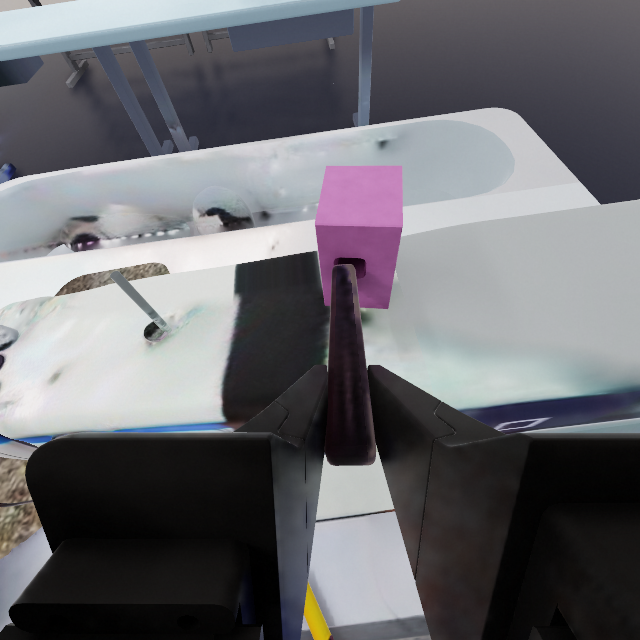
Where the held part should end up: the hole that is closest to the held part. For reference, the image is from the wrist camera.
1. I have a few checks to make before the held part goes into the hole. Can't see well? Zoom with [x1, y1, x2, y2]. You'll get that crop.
[290, 230, 400, 340]
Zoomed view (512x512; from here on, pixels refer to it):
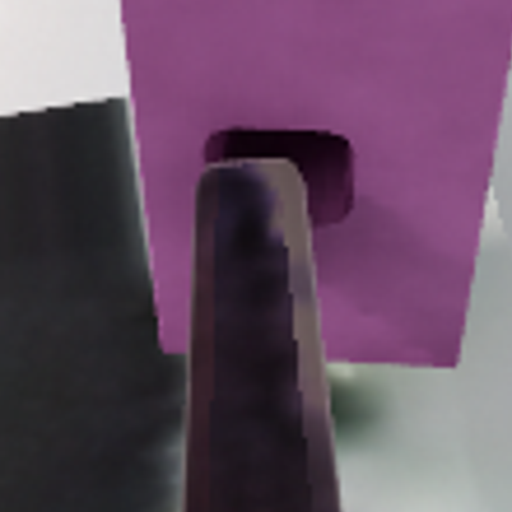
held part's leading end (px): [250, 194]
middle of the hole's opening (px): [278, 178]
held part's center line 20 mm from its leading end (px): [255, 329]
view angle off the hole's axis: 49°
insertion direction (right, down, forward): [0.13, -0.84, 0.52]
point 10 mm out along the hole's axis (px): [270, 255]
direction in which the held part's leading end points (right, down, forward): [0.03, -0.73, 0.68]
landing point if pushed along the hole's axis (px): [252, 178]
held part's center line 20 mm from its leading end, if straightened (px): [231, 355]
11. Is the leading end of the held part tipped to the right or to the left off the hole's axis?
left
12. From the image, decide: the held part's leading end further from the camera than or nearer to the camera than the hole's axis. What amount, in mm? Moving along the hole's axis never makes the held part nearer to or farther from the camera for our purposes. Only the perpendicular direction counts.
0 mm
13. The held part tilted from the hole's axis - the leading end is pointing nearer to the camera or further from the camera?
further
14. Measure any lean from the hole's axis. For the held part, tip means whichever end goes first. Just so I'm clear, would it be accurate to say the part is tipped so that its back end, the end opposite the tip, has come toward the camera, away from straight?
Yes
